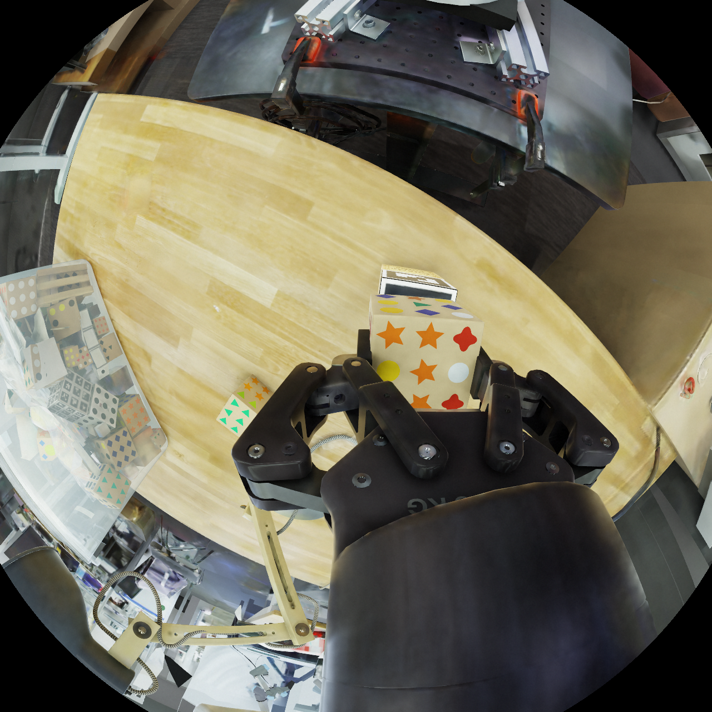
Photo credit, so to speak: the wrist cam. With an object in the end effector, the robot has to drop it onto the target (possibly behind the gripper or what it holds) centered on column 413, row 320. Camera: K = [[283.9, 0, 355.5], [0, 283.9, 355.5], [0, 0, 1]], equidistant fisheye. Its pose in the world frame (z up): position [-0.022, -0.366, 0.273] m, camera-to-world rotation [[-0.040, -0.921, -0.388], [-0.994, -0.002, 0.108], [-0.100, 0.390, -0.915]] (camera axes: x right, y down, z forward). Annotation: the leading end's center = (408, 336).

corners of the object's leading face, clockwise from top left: (370, 293), (453, 299), (441, 375), (365, 372)
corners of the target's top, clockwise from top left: (380, 276), (458, 289), (442, 361), (370, 350)
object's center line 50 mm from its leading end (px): (422, 366)
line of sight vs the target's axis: 17 degrees
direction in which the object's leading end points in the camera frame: [0.03, -0.38, 0.93]
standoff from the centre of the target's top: 11.2 mm
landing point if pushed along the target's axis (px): (407, 331)
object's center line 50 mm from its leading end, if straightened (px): (415, 367)

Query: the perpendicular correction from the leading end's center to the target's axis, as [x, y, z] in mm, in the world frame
[8.4, -4.2, 0.0]

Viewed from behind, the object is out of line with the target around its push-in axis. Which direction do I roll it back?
Clockwise

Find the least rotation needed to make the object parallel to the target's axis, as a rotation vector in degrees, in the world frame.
[-4, -1, 0]

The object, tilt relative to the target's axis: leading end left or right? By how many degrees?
left, 4 degrees

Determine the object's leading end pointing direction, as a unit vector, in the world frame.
[-0.01, 0.07, -1.00]

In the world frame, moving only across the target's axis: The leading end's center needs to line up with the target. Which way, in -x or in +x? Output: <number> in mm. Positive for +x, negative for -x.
8.4

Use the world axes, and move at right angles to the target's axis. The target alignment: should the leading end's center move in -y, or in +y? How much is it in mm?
-y, 4.2 mm

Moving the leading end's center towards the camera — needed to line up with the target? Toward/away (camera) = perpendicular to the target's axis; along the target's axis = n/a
yes

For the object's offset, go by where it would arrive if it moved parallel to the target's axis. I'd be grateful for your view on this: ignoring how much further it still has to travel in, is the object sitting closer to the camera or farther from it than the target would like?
farther
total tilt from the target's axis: 4 degrees
